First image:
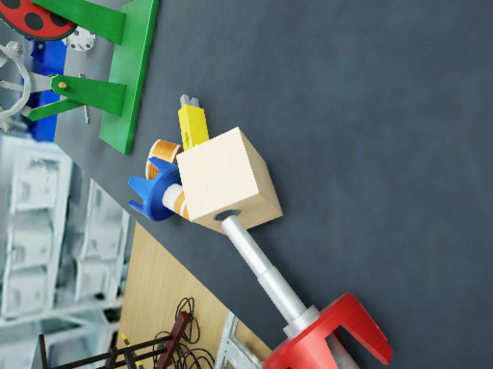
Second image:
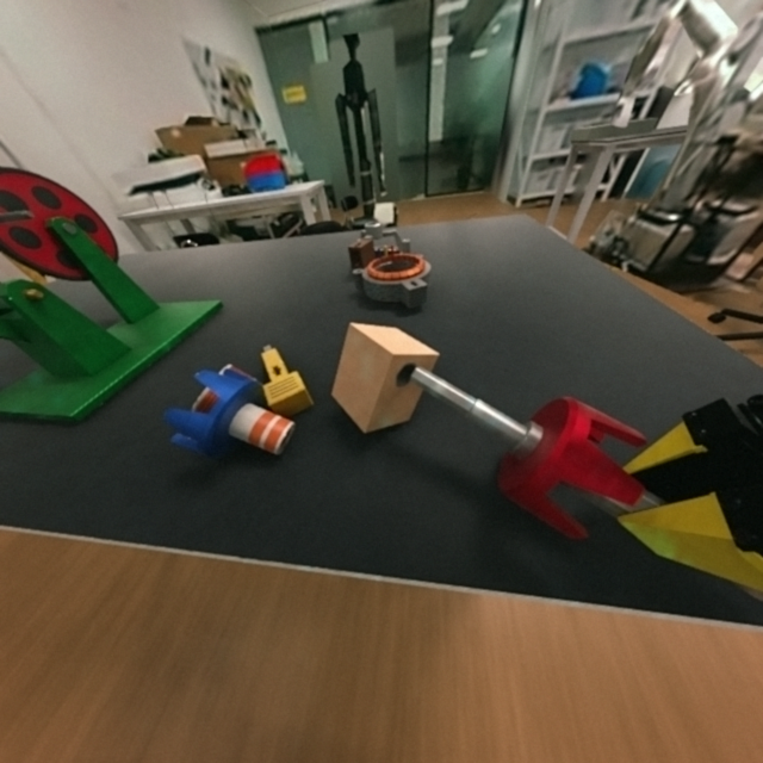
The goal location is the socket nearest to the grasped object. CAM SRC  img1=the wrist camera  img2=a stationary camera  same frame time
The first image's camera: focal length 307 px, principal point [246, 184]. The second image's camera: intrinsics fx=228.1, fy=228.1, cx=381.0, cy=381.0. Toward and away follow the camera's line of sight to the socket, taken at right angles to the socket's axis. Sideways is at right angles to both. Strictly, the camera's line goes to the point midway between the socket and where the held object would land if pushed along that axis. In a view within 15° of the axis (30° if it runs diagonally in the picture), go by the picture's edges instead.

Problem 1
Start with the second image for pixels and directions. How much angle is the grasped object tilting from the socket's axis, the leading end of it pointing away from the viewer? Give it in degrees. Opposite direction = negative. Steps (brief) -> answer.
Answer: If it were straight, the grasped object would be seen about 58° from end-on
It's seen about 78° from end-on
Its rear end leans 78 - 58 = 20° away from the viewer, so its leading end points toward the viewer
Answer: -20
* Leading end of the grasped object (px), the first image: [227, 220]
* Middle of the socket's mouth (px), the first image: [227, 215]
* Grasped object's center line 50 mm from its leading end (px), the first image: [280, 292]
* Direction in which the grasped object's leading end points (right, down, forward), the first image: [-0.58, -0.71, 0.40]
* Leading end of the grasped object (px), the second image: [413, 373]
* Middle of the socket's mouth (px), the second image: [406, 374]
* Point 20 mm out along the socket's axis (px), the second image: [429, 392]
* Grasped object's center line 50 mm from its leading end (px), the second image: [492, 420]
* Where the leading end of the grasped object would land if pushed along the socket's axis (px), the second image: [409, 369]
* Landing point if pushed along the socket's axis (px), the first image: [226, 213]
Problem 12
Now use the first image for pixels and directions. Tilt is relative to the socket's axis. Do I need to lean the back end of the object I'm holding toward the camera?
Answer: No.
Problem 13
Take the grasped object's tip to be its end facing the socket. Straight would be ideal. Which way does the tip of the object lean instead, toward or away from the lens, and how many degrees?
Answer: Away from the lens, 3°
